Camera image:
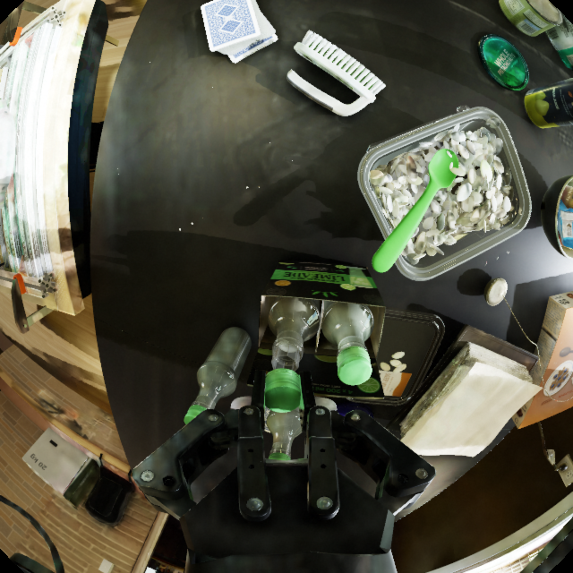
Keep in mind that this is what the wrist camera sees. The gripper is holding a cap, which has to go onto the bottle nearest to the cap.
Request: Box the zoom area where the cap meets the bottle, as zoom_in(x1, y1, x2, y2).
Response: zoom_in(240, 320, 340, 420)
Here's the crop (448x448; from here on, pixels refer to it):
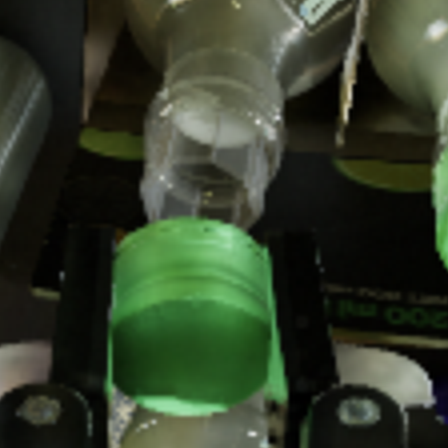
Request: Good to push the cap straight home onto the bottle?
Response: Not yet. Swing the cap's back end 9° left, pivoting on its leading end. Then push it straight on.
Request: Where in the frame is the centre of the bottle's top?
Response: (200,202)
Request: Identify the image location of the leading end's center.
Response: (187,278)
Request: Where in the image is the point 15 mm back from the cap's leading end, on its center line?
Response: (190,349)
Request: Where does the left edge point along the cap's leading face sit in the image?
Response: (104,270)
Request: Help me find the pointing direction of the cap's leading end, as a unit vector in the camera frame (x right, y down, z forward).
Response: [-0.04, -0.39, 0.92]
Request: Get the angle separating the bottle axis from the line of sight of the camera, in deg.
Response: 40°
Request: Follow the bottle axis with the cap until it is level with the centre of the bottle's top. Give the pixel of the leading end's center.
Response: (202,202)
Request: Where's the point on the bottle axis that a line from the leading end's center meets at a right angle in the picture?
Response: (184,278)
